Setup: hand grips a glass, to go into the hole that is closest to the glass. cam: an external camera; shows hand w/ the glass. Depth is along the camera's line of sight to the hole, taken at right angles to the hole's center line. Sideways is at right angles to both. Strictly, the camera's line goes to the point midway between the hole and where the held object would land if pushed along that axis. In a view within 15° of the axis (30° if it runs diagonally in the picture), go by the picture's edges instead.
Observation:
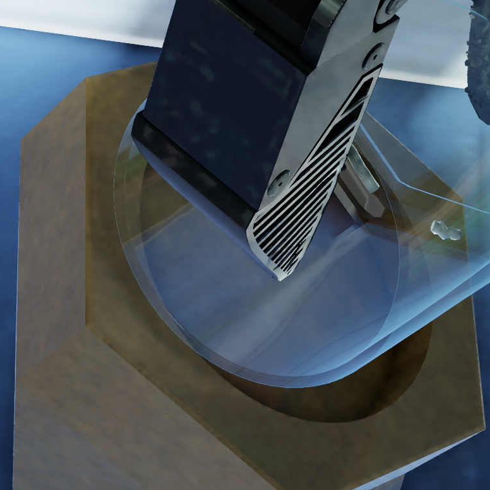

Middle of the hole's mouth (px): x=291, y=255
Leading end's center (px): x=265, y=223
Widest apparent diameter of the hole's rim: 355 px
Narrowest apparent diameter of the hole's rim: 252 px
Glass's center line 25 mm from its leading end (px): x=328, y=180
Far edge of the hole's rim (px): x=387, y=183
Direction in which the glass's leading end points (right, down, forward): [-0.48, 0.34, 0.81]
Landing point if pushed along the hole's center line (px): x=247, y=237
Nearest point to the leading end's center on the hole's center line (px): x=310, y=242
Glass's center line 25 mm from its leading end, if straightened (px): x=333, y=171
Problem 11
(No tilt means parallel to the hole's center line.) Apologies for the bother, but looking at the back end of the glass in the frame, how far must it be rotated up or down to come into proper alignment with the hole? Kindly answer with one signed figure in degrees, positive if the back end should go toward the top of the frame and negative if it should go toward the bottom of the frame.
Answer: +2°
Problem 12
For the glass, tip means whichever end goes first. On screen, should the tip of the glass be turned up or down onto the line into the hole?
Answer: down
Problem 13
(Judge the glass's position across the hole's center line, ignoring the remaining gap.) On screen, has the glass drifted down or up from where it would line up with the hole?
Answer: Up
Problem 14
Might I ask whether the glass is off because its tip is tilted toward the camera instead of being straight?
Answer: No
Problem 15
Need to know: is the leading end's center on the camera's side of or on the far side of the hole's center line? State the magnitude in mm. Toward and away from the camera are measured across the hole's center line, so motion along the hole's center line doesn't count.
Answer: 7.5 mm to the camera's side
